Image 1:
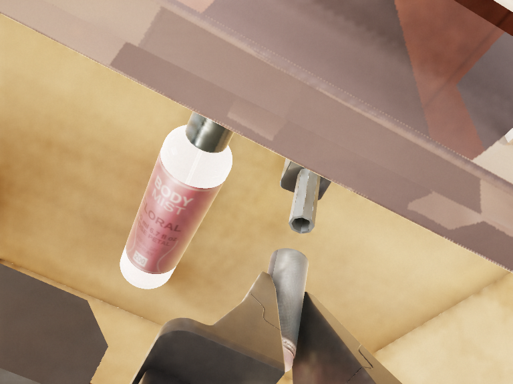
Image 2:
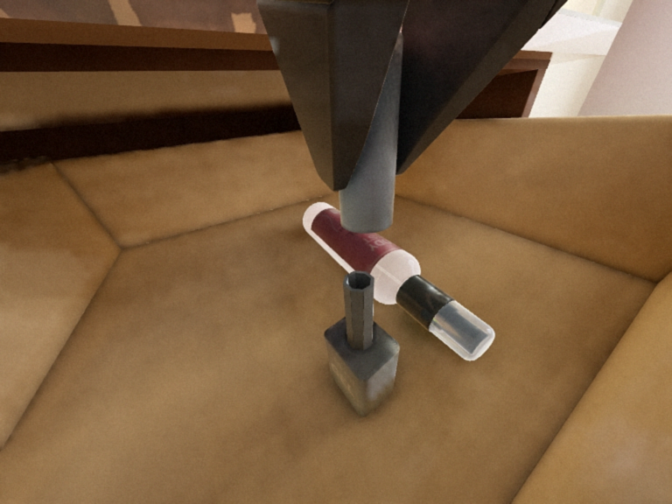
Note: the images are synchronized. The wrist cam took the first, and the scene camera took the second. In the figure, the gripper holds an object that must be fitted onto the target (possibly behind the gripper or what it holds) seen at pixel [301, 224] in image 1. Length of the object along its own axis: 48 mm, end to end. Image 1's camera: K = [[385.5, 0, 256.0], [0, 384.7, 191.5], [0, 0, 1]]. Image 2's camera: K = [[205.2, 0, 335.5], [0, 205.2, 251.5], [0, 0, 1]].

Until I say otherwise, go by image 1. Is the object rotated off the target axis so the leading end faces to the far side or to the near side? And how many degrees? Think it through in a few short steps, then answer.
If it were straight, the object would be seen about 51° from end-on
It's seen about 52° from end-on
Its back end leans 52 - 51 = 1° to the far side, so its leading end points to the near side
Final answer: 1° to the near side
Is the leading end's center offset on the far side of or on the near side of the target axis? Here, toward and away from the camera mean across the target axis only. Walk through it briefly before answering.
Image 1: leading end at [289, 260], target at [301, 224]
Image 2: leading end at [366, 221], target at [358, 280]
Let g be the gap along the axis, d the offset away from image 1's camera, and s the offset to the right in image 1
s ≈ -2.8 mm
In image 1 it looks 16.8 mm out along the axis: 0.71 g + 0.7 d + 0.01 s = 16.8
In image 2 it looks 3.0 mm across the axis (right is positive): -0.84 d - 0.55 s = 3.0
Solving: g = 25.4 mm, d = -1.7 mm
Final answer: near side
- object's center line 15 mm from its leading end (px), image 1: [284, 289]
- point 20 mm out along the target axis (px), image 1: [296, 255]
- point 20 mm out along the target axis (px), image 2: [357, 237]
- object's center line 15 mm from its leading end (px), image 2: [365, 174]
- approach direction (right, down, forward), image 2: [0.08, 0.82, 0.56]
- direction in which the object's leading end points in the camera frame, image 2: [0.09, 0.83, 0.55]
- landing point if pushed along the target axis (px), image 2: [366, 278]
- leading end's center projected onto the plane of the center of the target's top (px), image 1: [296, 221]
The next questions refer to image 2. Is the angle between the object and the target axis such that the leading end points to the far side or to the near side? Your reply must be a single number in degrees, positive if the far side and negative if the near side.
-1
